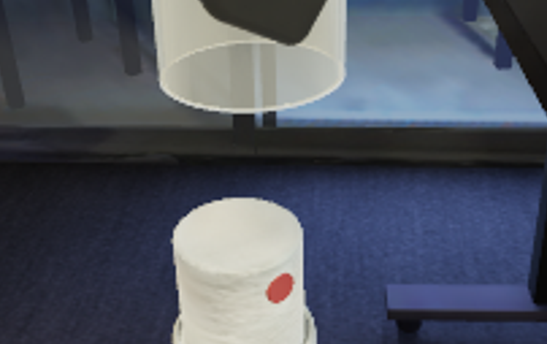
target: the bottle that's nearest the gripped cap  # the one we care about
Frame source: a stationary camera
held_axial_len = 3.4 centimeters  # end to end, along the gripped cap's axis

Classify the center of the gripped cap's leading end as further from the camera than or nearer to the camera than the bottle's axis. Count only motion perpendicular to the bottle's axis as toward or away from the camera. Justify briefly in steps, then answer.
Bottom at (252, 73), bottle at (237, 230)
Gap along the axis ≈ 21.6 mm
Pushed straight on, it lands at (260, 222)
Its miss has a component of 5.9 px further from the camera
Scale that way ≈ 4.21 px/mm
Offset = 5.9 / 4.21 = 1.4 mm
=> Further

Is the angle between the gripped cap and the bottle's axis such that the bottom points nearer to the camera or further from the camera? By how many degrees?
0°

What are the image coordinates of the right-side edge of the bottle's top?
(303, 225)

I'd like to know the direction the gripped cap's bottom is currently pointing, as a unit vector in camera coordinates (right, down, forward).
[0.04, 0.87, 0.50]

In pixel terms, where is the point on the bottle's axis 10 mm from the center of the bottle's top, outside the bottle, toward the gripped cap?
(232, 164)

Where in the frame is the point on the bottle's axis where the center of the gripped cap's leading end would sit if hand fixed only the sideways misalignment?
(226, 79)
